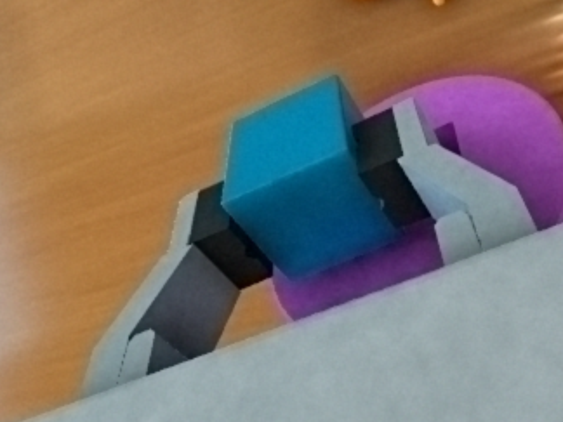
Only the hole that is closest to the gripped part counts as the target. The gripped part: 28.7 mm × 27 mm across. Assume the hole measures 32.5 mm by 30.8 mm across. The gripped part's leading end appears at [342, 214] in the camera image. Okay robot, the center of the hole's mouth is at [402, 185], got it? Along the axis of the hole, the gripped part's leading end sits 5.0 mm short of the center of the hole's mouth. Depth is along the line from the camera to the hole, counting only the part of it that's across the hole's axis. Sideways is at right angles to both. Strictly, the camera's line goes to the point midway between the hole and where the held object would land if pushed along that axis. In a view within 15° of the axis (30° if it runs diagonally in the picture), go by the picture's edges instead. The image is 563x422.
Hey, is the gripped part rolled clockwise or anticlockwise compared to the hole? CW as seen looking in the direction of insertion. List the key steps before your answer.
Across its leading end, its midline runs from [289, 236] to [396, 191]
Matched to the hole, that would run from [289, 232] to [397, 196]
So it's rolled about 6° anticlockwise
So: Anticlockwise
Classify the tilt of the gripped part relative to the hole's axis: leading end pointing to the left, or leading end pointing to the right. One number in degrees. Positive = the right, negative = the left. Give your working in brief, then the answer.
Leading end at [342, 214]
20 mm back along its center line: [302, 159]
If it were straight, that would be at [295, 158]
The difference has a component of 5.1 px to the right
At about 4.52 px/mm, that's 5.1 / 4.52 = 1.1 mm
Its tail end leans asin(1.1 / 20) = 3° that way, so its leading end points to the left
So: -3
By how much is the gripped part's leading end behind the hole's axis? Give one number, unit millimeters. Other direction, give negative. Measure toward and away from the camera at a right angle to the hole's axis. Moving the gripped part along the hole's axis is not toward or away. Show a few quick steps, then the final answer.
Leading end at [342, 214], hole at [402, 185]
Gap along the axis ≈ 5.0 mm
Pushed straight in, it lands at [353, 227]
Its miss has a component of 0.8 px toward the viewer
Scale that way ≈ 2.65 px/mm
Offset = 0.8 / 2.65 = 0.3 mm
So: -0.3
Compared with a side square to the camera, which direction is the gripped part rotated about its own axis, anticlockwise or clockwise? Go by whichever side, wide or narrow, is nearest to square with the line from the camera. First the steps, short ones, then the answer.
Across its leading end, its midline runs from [289, 236] to [396, 191]
Square to the camera, that would run from [293, 253] to [388, 177]
So it's rolled about 22° clockwise
So: Clockwise
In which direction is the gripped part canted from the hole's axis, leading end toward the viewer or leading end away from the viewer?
Away
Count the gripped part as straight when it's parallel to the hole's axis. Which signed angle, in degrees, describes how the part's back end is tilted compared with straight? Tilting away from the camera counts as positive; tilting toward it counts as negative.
-6°
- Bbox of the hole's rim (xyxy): [344, 120, 473, 259]
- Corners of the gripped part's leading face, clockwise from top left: [289, 196], [387, 153], [407, 238], [290, 285]
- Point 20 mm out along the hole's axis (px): [359, 129]
